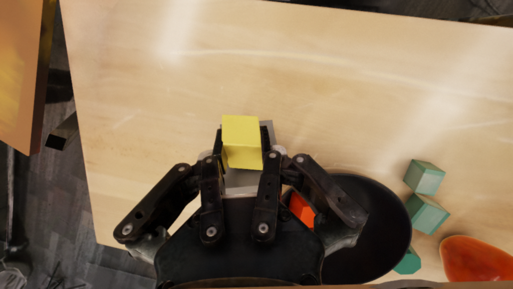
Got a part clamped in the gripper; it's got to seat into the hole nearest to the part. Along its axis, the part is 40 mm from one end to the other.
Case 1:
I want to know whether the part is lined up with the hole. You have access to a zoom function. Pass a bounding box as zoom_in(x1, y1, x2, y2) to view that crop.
zoom_in(190, 120, 290, 220)
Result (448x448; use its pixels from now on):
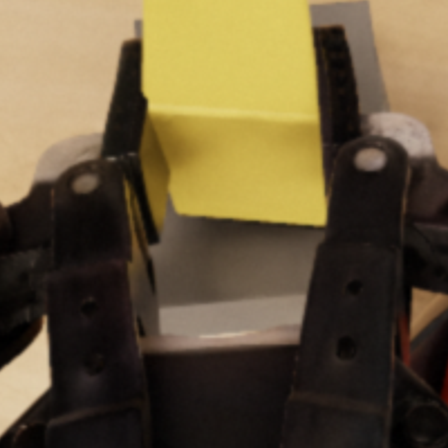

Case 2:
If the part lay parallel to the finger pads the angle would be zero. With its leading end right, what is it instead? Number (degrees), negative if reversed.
0

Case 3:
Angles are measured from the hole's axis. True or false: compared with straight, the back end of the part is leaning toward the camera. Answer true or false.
false

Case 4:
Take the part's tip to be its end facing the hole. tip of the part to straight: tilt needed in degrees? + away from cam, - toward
+11°

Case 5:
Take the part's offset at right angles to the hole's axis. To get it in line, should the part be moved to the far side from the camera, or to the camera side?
To the far side from the camera, 3.4 mm.

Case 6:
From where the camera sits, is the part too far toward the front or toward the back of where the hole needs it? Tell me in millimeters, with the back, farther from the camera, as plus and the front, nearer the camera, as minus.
-3.4 mm

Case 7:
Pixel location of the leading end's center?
[246, 155]

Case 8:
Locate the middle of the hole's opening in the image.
[247, 148]

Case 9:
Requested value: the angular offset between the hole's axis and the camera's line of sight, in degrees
22°

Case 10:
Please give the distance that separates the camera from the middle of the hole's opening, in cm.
21.4 cm

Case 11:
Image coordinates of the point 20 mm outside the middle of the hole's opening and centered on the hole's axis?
[242, 112]

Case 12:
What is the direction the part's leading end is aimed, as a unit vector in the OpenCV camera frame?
[0.05, 0.57, 0.82]

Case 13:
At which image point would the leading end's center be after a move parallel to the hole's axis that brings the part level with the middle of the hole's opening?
[248, 162]

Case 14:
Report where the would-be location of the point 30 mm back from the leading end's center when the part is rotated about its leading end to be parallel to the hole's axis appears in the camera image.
[238, 98]
